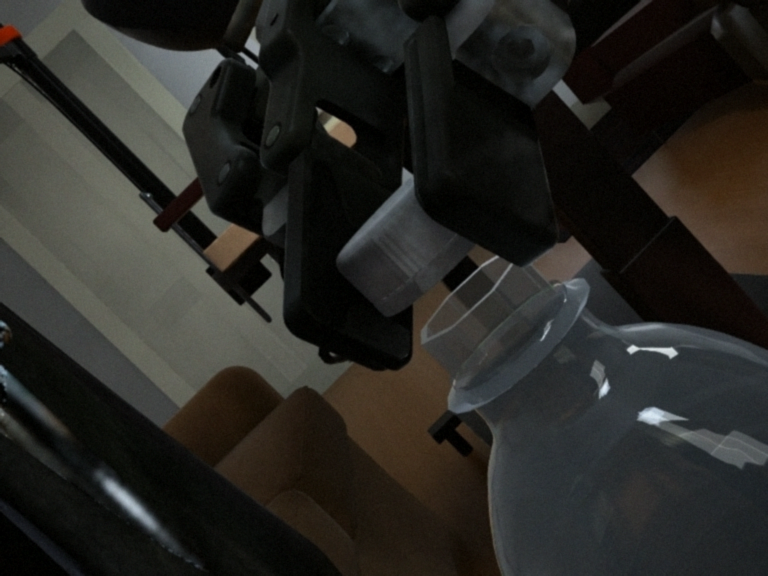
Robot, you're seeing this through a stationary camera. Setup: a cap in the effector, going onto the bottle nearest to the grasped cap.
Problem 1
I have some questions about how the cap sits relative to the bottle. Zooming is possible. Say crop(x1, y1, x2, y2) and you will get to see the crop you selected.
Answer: crop(320, 130, 610, 420)
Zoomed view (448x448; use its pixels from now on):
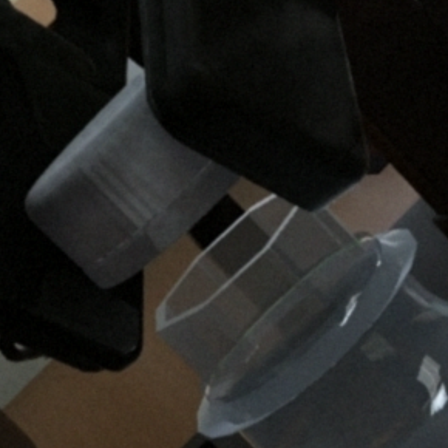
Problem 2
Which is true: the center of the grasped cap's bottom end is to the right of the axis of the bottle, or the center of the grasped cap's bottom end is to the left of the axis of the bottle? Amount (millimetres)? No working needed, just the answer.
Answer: 2.2 mm right
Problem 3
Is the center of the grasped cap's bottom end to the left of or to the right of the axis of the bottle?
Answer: Right
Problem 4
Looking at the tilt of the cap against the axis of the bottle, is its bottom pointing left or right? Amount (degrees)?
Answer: 1° right
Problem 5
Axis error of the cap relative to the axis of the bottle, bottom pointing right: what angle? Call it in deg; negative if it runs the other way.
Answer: 1
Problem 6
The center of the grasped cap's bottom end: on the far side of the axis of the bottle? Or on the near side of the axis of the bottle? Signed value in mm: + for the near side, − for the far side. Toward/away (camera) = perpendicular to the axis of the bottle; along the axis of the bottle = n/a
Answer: 4.1
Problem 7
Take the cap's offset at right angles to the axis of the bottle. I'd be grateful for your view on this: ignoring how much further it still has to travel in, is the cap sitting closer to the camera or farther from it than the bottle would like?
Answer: closer
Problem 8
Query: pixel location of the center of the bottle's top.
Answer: (229, 253)
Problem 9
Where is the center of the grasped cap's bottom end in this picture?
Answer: (198, 189)
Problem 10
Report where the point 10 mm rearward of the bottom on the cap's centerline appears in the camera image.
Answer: (129, 121)
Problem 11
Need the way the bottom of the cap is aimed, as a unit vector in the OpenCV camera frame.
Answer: [0.71, 0.69, 0.12]
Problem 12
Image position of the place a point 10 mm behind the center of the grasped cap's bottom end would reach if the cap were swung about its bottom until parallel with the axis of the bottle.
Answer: (131, 120)
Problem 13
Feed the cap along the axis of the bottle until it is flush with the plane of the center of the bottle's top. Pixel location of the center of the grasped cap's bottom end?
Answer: (250, 244)
